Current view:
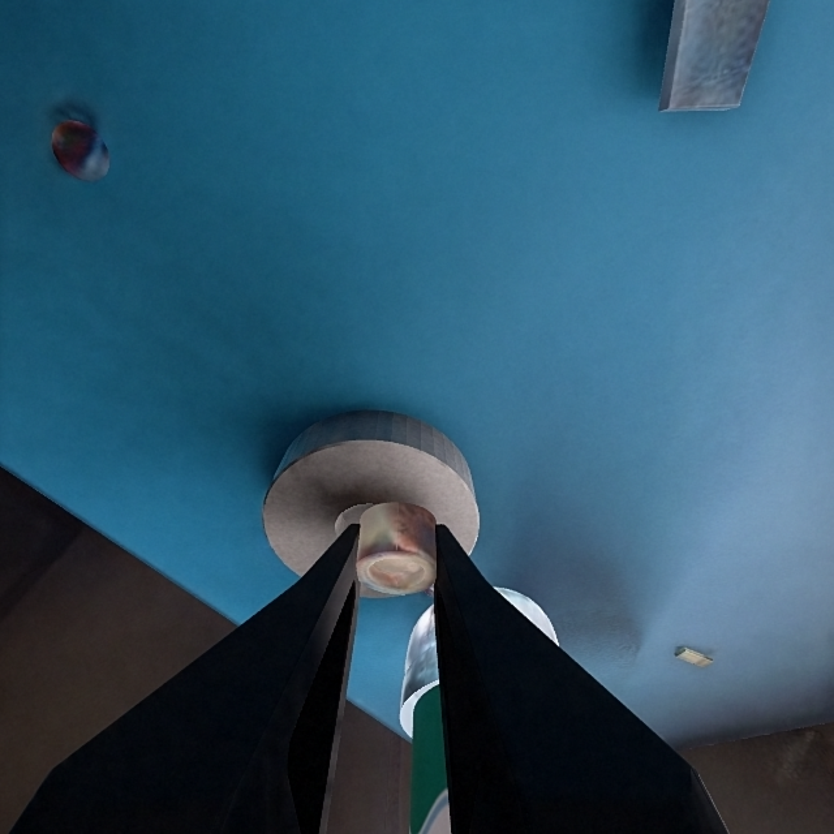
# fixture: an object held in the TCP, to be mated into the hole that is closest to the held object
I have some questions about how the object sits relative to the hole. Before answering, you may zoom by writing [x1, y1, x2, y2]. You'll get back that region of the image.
[280, 350, 520, 590]
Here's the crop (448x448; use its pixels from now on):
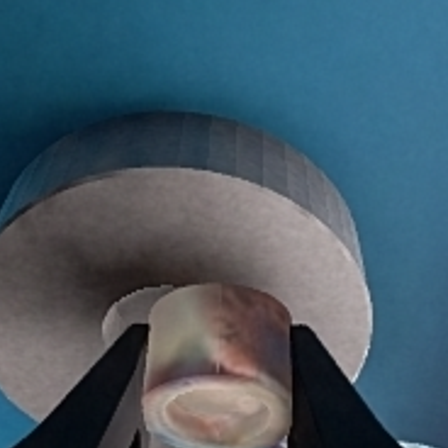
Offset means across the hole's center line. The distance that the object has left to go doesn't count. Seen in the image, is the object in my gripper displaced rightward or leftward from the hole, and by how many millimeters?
Rightward, 7.7 mm
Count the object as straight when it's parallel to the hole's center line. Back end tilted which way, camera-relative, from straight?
Away from the camera.
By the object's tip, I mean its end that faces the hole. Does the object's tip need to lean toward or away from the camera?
It needs to lean away from the camera.
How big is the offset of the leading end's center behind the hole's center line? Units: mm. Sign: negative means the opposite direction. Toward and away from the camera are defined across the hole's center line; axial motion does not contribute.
-9.5
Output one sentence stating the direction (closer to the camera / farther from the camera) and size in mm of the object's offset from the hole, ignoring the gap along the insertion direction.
The object is 9.5 mm closer to the camera.
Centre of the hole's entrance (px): [171, 337]
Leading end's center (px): [220, 323]
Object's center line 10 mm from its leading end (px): [217, 385]
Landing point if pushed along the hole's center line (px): [221, 297]
